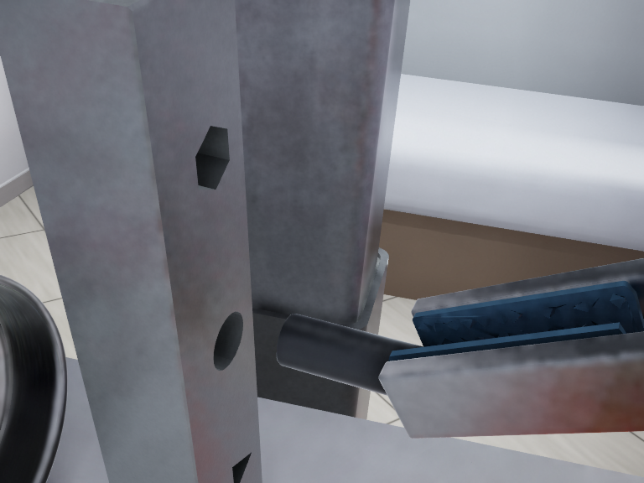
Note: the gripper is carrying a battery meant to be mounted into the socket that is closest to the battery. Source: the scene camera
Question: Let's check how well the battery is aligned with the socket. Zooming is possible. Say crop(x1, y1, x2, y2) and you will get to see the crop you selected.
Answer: crop(150, 190, 410, 450)
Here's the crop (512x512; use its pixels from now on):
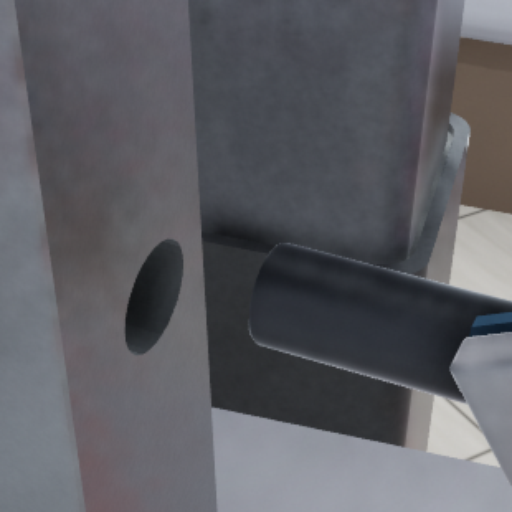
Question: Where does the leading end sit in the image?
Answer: x=260, y=290
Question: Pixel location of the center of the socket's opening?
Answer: x=155, y=296
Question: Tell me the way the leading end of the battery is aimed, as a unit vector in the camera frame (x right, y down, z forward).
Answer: [-0.93, -0.21, 0.31]
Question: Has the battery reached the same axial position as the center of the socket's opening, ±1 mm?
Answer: no
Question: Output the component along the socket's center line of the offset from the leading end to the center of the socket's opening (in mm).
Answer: 14 mm
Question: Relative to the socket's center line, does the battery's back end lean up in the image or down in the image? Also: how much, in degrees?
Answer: up, 2°
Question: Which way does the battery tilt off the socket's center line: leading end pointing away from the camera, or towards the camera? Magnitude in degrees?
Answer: away, 1°
